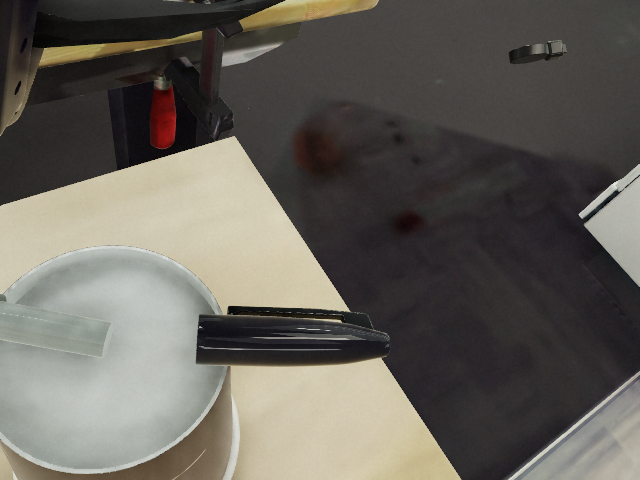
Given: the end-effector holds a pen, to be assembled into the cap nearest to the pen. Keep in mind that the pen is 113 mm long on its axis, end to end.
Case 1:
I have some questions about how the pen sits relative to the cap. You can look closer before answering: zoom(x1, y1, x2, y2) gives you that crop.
zoom(0, 140, 340, 480)
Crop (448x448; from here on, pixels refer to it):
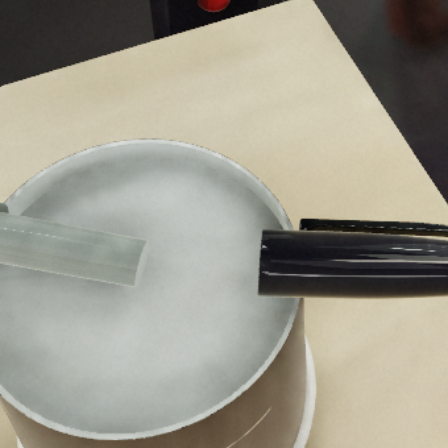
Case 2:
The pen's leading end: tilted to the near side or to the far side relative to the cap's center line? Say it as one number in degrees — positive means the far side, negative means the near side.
0.0
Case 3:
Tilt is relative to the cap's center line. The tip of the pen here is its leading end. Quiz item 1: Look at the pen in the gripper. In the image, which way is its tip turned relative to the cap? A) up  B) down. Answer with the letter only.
B
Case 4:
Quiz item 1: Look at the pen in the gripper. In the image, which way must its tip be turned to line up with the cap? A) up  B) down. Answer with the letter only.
A
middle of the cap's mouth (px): (259, 262)
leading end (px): (142, 263)
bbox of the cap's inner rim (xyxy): [257, 235, 261, 289]
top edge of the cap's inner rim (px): (261, 235)
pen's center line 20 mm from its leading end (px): (30, 242)
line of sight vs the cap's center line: 89.9°
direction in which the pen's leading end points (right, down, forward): [0.96, 0.22, 0.18]
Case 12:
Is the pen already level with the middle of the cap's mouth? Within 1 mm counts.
no
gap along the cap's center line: 21.7 mm
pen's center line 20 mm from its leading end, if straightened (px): (27, 260)
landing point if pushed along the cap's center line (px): (259, 266)
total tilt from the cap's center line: 9.1°
